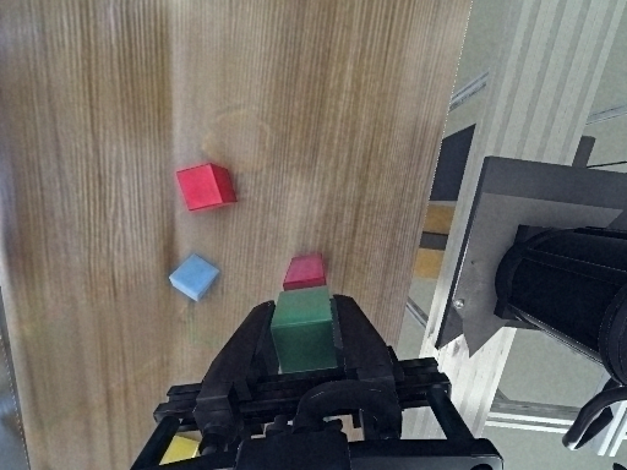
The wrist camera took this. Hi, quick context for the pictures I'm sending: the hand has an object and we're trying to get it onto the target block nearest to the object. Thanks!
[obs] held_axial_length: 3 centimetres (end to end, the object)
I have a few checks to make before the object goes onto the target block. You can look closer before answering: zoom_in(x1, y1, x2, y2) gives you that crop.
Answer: zoom_in(240, 240, 370, 370)
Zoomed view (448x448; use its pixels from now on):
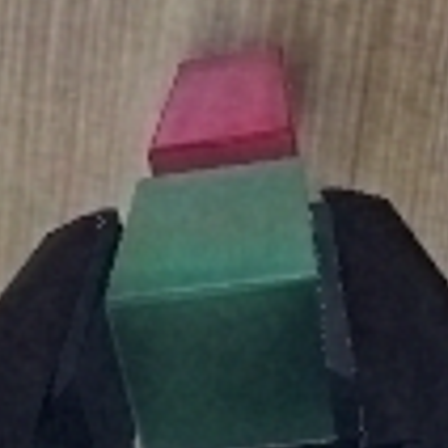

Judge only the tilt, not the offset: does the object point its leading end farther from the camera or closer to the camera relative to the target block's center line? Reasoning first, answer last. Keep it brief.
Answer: If it were straight, the object would be seen about 31° from end-on
It's seen about 37° from end-on
Its tail end leans 37 - 31 = 6° farther from the camera, so its leading end points closer to the camera
Answer: Closer

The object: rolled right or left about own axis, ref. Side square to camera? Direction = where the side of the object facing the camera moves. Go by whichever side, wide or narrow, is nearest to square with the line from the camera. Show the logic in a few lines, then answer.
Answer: Across its leading end, its midline runs from (151, 246) to (313, 225)
Square to the camera, that would run from (150, 234) to (313, 238)
So it's rolled about 11° left
Answer: Left

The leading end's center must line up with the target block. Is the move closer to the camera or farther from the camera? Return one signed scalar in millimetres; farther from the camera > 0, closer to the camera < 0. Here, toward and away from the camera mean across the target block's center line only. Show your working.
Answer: Leading end at (232, 236), target block at (231, 210)
Gap along the axis ≈ 11.1 mm
Pushed straight on, it lands at (234, 205)
Its miss has a component of 4.7 px closer to the camera
Scale that way ≈ 4.75 px/mm
Offset = 4.7 / 4.75 = 1.0 mm
Answer: 1.0
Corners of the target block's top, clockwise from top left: (144, 151), (295, 129), (315, 267), (171, 287)
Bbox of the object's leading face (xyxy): [135, 153, 322, 312]
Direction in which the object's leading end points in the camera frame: [-0.01, -0.29, 0.96]
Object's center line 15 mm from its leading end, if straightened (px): (228, 287)
